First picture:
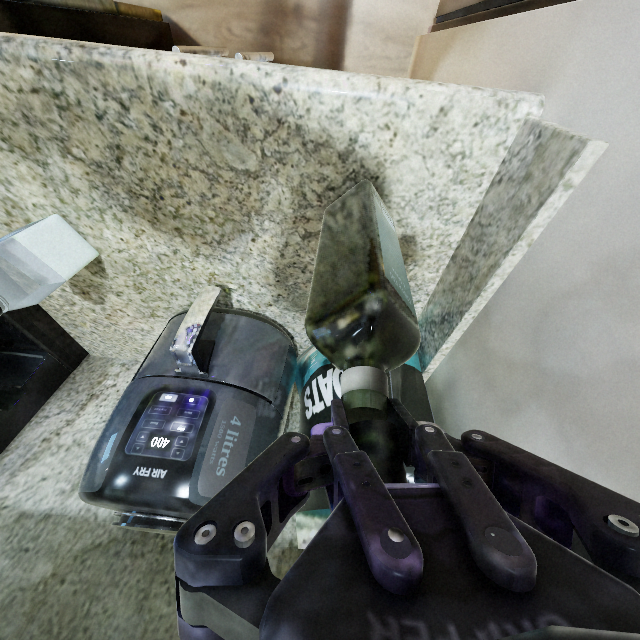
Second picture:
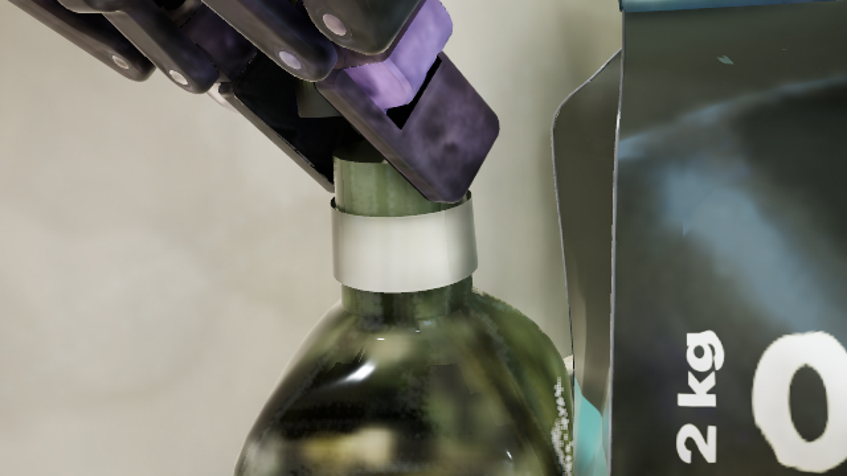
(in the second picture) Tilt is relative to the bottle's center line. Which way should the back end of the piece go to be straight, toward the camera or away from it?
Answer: Toward the camera, by 4°.
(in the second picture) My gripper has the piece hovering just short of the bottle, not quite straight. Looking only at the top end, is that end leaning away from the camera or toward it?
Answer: Away from the camera.
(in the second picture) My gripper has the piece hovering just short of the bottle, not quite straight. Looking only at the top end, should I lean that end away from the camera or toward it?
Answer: Toward the camera.
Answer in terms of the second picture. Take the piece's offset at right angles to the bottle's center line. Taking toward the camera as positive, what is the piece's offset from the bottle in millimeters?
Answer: 1 mm
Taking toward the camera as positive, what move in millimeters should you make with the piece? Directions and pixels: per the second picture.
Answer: -1 mm
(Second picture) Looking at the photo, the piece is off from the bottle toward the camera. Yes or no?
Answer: Yes
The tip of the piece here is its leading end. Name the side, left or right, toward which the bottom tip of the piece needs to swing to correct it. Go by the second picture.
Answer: left
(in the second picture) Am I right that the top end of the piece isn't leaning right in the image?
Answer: Yes
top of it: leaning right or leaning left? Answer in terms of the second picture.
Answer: left
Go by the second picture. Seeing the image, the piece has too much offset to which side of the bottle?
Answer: The left
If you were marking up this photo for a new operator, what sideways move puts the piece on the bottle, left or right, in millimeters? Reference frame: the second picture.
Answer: Right, 4 mm
